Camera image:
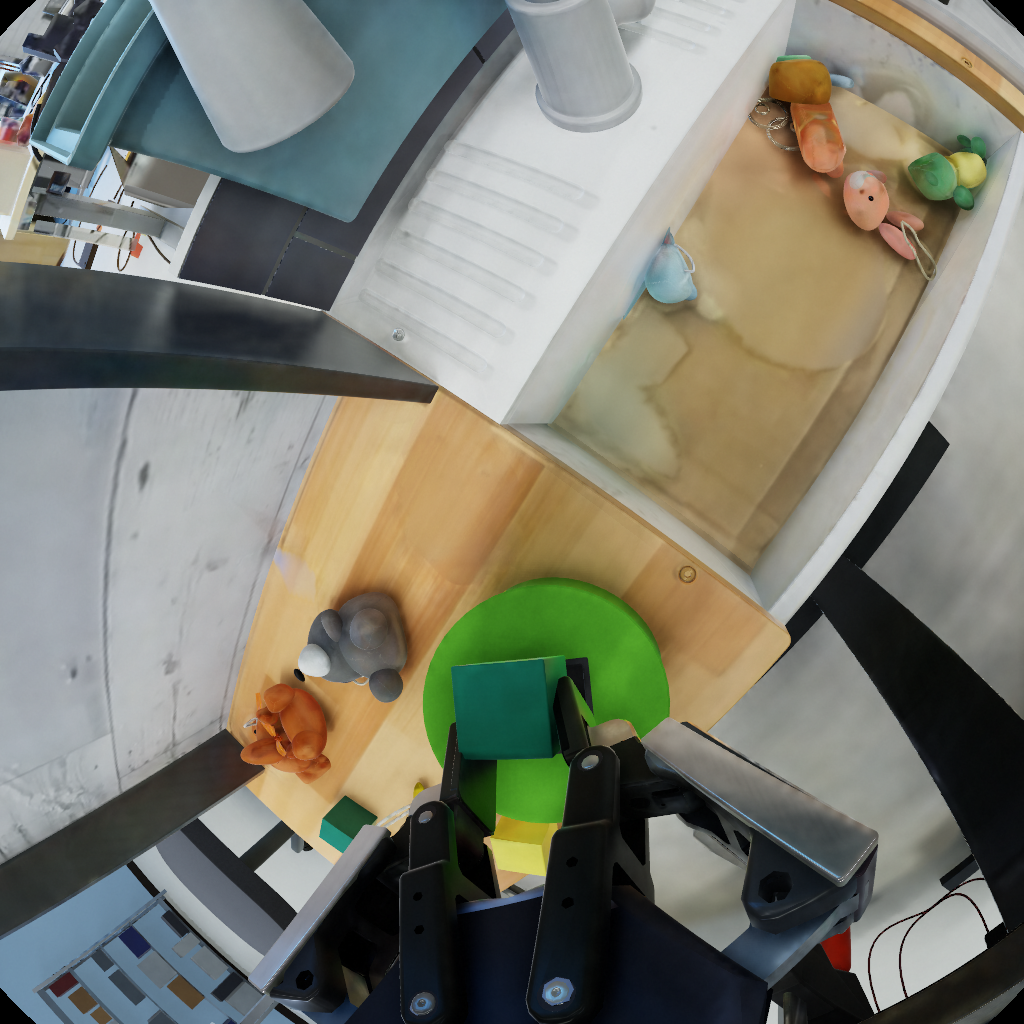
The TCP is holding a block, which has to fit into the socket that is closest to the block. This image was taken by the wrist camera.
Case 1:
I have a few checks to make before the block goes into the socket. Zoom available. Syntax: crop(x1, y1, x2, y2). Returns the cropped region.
crop(440, 590, 660, 810)
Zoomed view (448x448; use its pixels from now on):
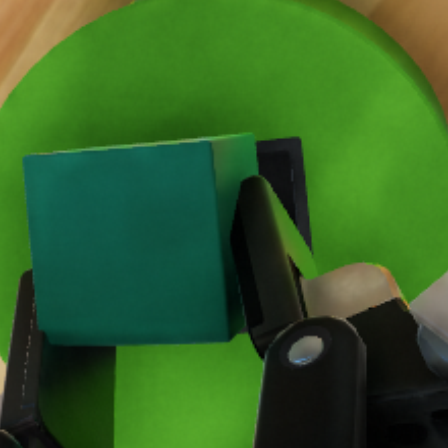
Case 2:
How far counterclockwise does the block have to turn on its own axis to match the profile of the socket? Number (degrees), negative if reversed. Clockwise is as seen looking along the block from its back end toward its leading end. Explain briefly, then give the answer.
Across its leading end, its midline runs from [171, 140] to [188, 306]
Matched to the socket, that would run from [172, 140] to [187, 306]
So it's rolled about 0°
So: 0
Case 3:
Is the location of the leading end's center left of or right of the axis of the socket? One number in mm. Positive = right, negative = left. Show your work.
Leading end at [180, 224], socket at [212, 242]
Gap along the axis ≈ 7.1 mm
Pushed straight in, it lands at [183, 218]
Its miss has a component of 28.7 px left
Scale that way ≈ 5.67 px/mm
Offset = 28.7 / 5.67 = 5.1 mm
So: -5.1
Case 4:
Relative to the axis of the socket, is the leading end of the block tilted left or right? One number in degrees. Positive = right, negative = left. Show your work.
Leading end at [180, 224]
20 mm back along its center line: [142, 240]
If it were straight, that would be at [167, 242]
The difference has a component of 25.4 px left
At about 6.65 px/mm, that's 25.4 / 6.65 = 3.8 mm
Its back end leans asin(3.8 / 20) = 11° that way, so its leading end points right
So: 11
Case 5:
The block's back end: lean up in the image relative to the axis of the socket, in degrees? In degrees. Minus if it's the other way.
1
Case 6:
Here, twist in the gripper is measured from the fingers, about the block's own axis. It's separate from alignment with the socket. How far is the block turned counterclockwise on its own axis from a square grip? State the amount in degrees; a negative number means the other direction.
-18
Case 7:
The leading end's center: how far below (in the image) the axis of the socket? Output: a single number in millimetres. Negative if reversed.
-4.3
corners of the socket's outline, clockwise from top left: [119, 166], [289, 149], [306, 315], [135, 329]
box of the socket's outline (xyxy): [119, 149, 306, 329]
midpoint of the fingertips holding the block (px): [173, 263]
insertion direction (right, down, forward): [0.13, 0.24, 0.96]
